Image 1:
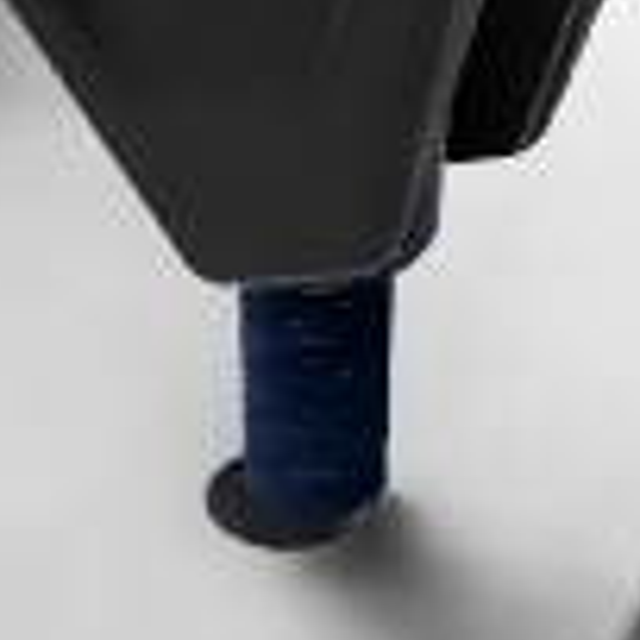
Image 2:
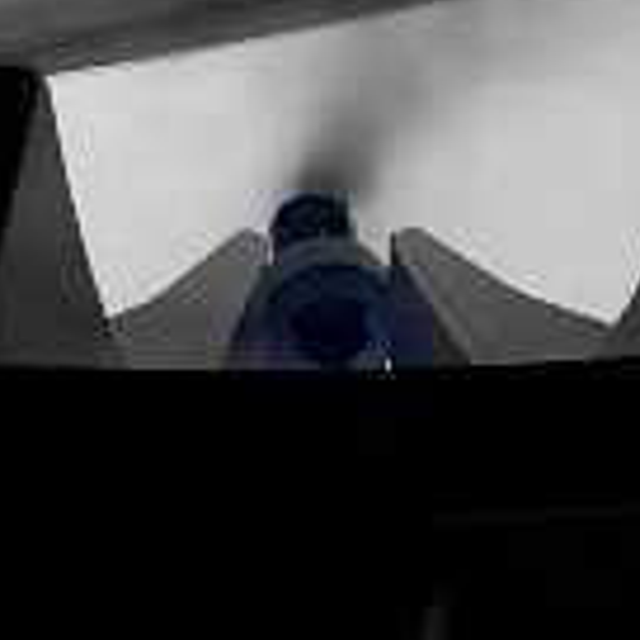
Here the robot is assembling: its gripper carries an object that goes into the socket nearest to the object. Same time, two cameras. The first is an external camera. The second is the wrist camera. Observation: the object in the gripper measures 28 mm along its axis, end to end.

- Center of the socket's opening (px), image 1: (287, 496)
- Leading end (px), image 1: (316, 476)
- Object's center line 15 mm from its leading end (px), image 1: (317, 286)
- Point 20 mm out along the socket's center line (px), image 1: (280, 230)
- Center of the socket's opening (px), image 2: (314, 235)
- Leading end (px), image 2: (308, 228)
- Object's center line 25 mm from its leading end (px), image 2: (328, 317)
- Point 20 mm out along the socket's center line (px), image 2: (325, 310)
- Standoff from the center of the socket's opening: 1.9 mm
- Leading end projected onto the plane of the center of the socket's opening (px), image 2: (307, 222)
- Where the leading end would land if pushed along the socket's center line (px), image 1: (316, 499)
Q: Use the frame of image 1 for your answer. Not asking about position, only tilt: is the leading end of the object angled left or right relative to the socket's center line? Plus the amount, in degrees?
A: Left, 1 degree
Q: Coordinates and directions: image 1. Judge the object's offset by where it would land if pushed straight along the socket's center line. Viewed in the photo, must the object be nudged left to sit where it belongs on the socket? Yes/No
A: Yes
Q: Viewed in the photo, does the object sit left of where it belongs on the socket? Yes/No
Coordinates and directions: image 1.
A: No
